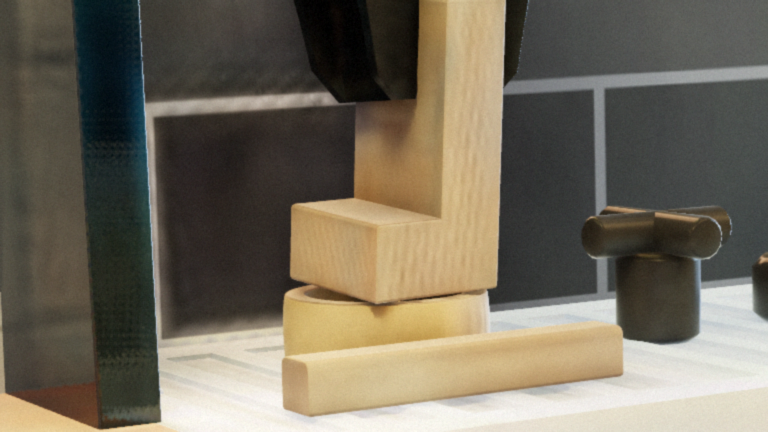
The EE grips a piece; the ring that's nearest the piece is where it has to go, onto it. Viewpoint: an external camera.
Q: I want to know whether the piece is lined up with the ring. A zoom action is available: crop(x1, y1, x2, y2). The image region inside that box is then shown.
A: crop(230, 0, 620, 390)
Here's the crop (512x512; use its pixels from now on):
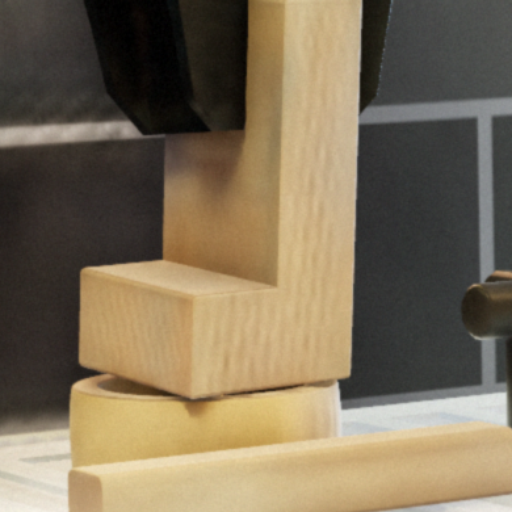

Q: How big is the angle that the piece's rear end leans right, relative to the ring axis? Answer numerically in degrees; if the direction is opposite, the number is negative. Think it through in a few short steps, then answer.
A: Bottom at (214, 372)
30 mm back along its center line: (218, 171)
If it were straight, that would be at (208, 169)
The difference has a component of 9.8 px right
At about 6.83 px/mm, that's 9.8 / 6.83 = 1.4 mm
Its rear end leans asin(1.4 / 30) = 3° that way, so its bottom points left
So: 3

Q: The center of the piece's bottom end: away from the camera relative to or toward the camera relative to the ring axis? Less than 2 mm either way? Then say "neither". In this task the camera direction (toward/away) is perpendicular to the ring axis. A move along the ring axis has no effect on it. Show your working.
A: Bottom at (214, 372), ring at (204, 384)
Gap along the axis ≈ 2.2 mm
Pushed straight on, it lands at (214, 387)
Its miss has a component of 2.8 px toward the camera
Scale that way ≈ 0.88 px/mm
Offset = 2.8 / 0.88 = 3.2 mm
So: Toward

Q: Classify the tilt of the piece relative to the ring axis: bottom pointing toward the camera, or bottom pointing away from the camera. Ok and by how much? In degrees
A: Away, 4°

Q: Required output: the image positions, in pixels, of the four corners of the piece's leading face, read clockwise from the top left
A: (77, 366), (235, 347), (352, 378), (190, 400)

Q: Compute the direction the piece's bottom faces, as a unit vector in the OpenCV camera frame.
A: [-0.02, 0.99, 0.17]

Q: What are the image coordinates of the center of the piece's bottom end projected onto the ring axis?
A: (204, 370)

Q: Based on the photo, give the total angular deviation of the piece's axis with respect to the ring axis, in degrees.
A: 5°
